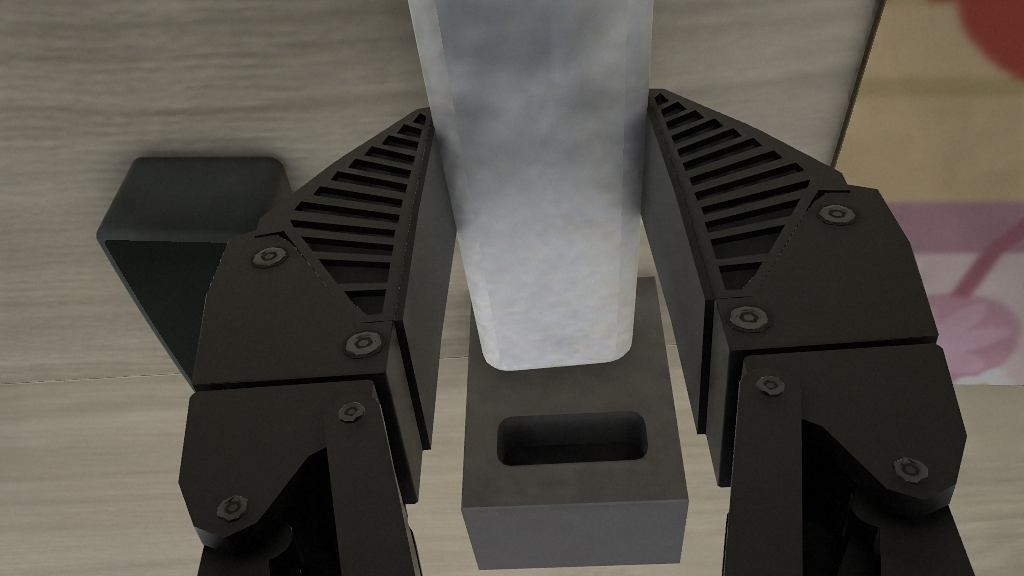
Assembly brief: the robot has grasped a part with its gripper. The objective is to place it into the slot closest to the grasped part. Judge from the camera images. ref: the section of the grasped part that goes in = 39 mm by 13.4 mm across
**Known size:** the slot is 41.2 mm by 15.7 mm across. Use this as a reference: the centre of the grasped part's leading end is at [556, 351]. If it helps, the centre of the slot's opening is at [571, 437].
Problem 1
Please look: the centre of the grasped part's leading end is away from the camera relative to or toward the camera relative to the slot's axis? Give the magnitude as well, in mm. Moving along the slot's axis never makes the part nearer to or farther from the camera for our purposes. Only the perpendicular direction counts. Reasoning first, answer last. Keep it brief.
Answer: Leading end at [556, 351], slot at [571, 437]
Gap along the axis ≈ 20.8 mm
Pushed straight in, it lands at [560, 394]
Its miss has a component of 43.8 px away from the camera
Scale that way ≈ 3.04 px/mm
Offset = 43.8 / 3.04 = 14.4 mm
Answer: 14.4 mm away

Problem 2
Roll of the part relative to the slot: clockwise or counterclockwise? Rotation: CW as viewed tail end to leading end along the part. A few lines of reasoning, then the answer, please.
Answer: Across its leading end, its midline runs from [495, 356] to [618, 346]
Matched to the slot, that would run from [495, 354] to [618, 348]
So it's rolled about 2° counterclockwise
Answer: Counterclockwise

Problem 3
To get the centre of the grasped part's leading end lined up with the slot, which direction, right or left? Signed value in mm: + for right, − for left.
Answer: 2.2

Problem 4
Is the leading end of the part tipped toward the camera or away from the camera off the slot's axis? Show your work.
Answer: If it were straight, the part would be seen about 37° from end-on
It's seen about 32° from end-on
Its tail end leans 37 - 32 = 5° toward the camera, so its leading end points away from the camera
Answer: Away

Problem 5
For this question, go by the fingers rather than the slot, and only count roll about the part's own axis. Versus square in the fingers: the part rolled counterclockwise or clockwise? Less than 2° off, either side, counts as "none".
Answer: none

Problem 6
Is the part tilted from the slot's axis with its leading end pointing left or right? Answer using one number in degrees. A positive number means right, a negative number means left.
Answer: 0

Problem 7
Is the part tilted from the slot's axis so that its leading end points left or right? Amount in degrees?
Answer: 0°

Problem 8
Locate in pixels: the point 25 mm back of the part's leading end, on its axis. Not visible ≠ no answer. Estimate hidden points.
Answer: [552, 296]

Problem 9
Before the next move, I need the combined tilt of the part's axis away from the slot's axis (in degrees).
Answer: 5
